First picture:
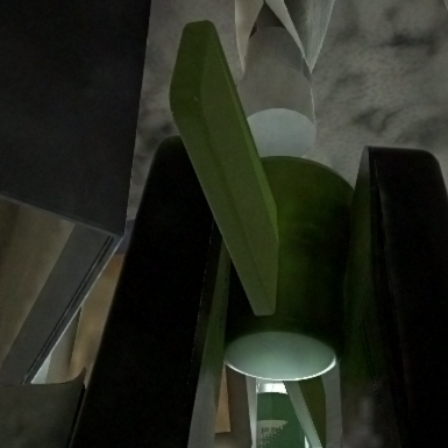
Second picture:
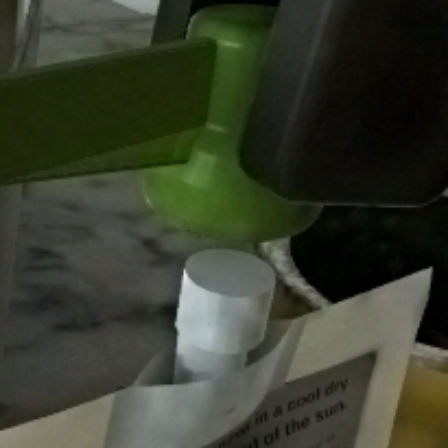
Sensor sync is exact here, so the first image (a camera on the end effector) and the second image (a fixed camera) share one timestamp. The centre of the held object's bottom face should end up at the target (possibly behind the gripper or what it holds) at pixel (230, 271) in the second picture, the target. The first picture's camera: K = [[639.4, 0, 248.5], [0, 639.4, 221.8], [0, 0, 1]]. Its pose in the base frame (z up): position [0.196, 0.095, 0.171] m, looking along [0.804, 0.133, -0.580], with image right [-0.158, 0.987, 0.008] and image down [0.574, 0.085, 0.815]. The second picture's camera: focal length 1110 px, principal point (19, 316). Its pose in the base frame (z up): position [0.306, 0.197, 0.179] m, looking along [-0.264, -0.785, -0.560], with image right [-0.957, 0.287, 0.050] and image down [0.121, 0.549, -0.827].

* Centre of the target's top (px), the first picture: (276, 137)
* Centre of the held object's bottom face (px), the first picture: (282, 196)
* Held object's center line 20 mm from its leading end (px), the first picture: (275, 353)
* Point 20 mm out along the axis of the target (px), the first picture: (282, 280)
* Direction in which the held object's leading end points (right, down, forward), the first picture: [0.06, -0.79, 0.61]
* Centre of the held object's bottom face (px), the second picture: (228, 216)
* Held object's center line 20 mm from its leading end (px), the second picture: (258, 21)
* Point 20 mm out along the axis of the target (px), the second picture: (262, 97)
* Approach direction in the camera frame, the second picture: [-0.05, 0.83, 0.56]
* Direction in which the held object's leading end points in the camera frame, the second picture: [-0.05, 0.87, 0.49]
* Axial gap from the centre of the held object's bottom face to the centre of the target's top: 7.4 mm
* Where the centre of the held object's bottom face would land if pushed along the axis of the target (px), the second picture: (217, 278)
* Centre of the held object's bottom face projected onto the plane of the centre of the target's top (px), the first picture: (280, 149)
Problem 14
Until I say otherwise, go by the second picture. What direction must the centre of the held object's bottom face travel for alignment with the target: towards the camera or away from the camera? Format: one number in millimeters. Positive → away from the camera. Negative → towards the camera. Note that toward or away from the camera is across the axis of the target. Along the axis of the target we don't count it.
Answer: 1.8
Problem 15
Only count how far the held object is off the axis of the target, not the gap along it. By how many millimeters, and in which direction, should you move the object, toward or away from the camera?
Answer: 1.8 mm away from the camera
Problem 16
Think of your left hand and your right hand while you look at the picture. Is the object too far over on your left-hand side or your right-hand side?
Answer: It's too far over on the left-hand side.
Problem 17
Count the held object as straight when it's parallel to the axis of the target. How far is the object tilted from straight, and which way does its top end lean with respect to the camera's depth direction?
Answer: 5 degrees, top end away from the camera
